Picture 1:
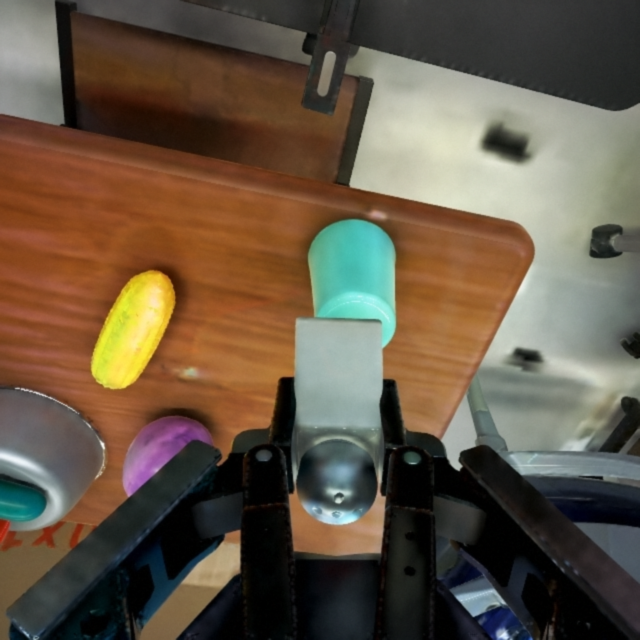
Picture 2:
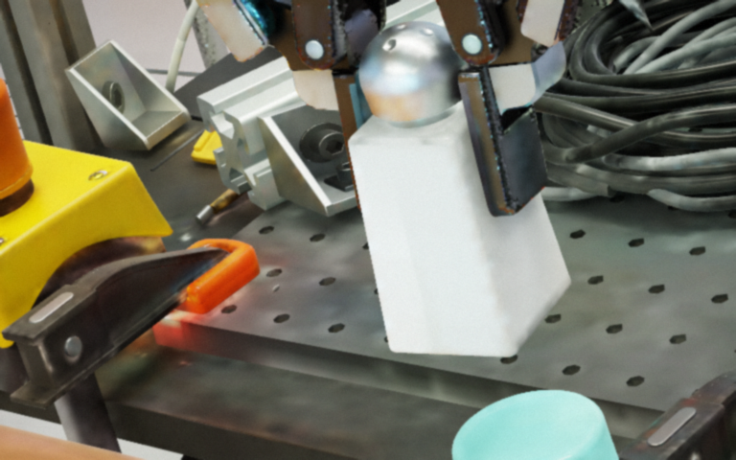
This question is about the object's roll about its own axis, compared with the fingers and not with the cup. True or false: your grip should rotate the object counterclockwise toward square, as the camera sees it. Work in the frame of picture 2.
True

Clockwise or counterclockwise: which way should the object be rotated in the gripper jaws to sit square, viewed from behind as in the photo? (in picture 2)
Counterclockwise

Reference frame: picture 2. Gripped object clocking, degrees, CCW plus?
-1.7°

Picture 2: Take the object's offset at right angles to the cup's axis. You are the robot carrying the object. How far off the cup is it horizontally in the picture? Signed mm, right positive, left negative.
-3 mm

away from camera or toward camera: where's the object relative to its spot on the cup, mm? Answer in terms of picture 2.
away from camera, 11 mm
